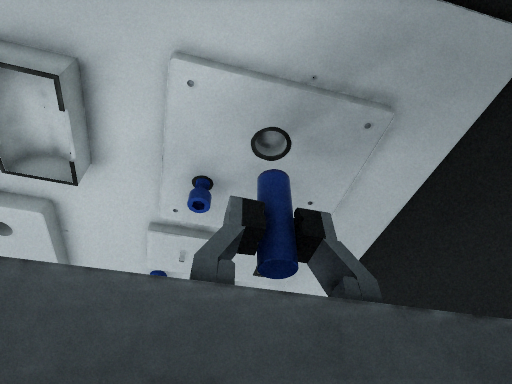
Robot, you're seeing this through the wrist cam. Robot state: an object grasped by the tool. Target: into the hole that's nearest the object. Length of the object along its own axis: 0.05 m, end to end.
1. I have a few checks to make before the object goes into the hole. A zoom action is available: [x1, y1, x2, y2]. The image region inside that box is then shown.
[160, 100, 380, 320]
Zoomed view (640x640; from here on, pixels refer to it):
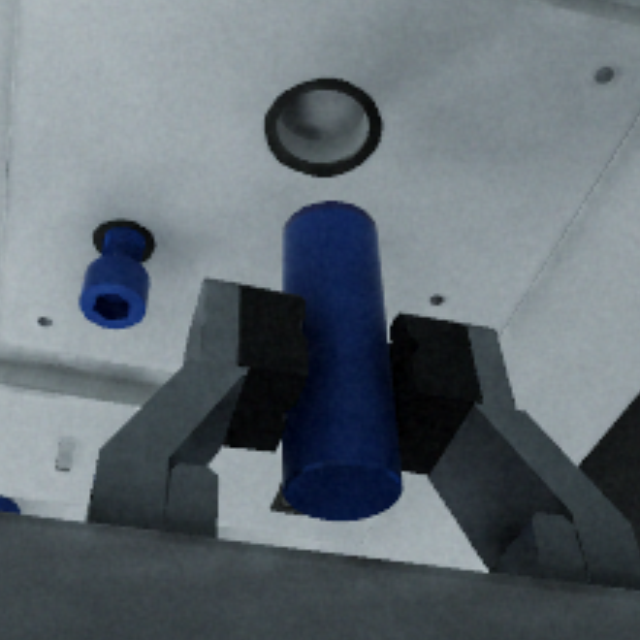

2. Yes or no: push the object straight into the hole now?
No. Swing the object's rear end 2.8° to the near side, pivoting on its leading end. Move the object 0.0050 m to the near side. Then guide it straight in.

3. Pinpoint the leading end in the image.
[329, 233]

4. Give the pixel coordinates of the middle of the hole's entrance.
[322, 129]

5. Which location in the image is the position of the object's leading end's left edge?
[282, 235]

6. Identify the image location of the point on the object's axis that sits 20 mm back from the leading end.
[334, 324]

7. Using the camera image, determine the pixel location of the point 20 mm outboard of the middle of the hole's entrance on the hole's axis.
[325, 198]

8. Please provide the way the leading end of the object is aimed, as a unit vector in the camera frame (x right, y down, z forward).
[0.00, -0.73, 0.68]

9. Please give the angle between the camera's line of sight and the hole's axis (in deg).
35.7

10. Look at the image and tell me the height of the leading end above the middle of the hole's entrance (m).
0.0234

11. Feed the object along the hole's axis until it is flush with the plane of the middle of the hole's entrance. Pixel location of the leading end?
[326, 150]

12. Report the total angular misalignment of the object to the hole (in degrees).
2.8
